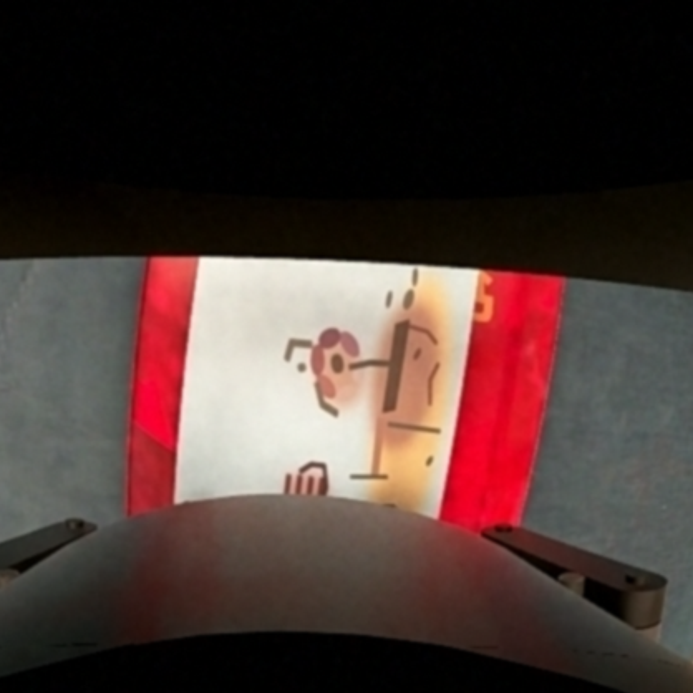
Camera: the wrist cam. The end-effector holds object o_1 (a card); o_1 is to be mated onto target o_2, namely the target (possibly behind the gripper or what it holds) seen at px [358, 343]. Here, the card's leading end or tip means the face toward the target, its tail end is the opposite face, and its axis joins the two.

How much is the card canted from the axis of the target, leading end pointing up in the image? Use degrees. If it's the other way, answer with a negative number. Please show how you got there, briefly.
Leading end at [326, 376]
10 mm back along its center line: [328, 380]
If it were straight, that would be at [329, 380]
The difference has a component of 0.3 px up in the image
At about 3.24 px/mm, that's 0.3 / 3.24 = 0.1 mm
Its tail end leans asin(0.1 / 10) = 1° that way, so its leading end points down in the image
=> -1
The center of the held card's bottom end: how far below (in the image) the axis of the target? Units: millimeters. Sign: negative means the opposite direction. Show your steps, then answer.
Leading end at [326, 376], target at [358, 343]
Gap along the axis ≈ 8.7 mm
Pushed straight on, it lands at [324, 373]
Its miss has a component of 29.7 px down in the image
Scale that way ≈ 2.9 px/mm
Offset = 29.7 / 2.9 = 10.2 mm
=> 10.2
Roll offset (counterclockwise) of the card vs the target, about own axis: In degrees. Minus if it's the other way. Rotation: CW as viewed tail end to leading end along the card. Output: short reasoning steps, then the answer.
Across its leading end, its midline runs from [186, 357] to [460, 392]
Matched to the target, that would run from [187, 356] to [460, 393]
So it's rolled about 0°
=> 0
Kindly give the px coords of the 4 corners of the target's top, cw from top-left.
[229, 59], [548, 128], [472, 594], [159, 570]
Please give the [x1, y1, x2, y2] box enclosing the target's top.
[159, 59, 548, 594]
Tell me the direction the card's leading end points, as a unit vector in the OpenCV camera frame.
[-0.14, -0.07, 0.99]
